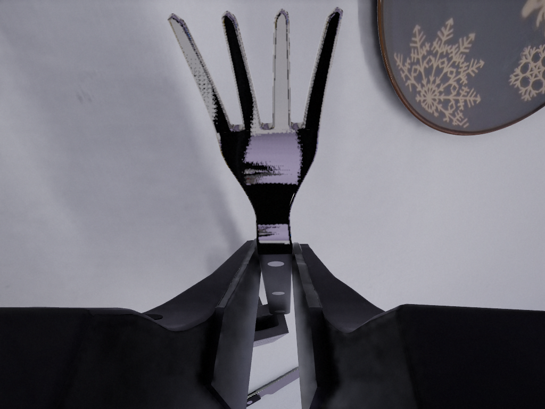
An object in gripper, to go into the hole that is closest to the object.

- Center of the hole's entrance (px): (265, 321)
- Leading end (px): (279, 310)
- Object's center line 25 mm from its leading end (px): (279, 302)
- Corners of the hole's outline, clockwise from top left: (250, 317), (275, 311), (279, 325), (254, 332)
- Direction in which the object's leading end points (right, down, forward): [0.03, 0.46, 0.89]
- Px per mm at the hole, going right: 1.5

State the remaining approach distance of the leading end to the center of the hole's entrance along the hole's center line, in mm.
Hard to tell from nearly end-on: probably 0 to 17 mm. A side view would help.
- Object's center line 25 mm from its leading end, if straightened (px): (288, 302)
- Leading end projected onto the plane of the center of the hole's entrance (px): (279, 311)

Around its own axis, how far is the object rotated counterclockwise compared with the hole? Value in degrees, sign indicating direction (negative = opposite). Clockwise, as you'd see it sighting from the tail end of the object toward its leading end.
-14

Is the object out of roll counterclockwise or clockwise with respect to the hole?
Clockwise

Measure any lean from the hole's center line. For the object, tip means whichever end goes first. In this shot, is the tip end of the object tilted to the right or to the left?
It's tilted to the right.

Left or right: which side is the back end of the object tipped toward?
Left

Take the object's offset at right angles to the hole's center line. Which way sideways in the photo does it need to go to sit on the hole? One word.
left

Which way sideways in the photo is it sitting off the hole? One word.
right

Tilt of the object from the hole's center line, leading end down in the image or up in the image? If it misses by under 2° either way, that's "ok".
ok

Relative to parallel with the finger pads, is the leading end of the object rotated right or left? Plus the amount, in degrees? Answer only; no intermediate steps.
0°

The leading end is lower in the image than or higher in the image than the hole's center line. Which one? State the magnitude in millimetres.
6.5 mm higher

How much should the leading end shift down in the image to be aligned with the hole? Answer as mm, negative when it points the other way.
6.5
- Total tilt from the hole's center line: 12°
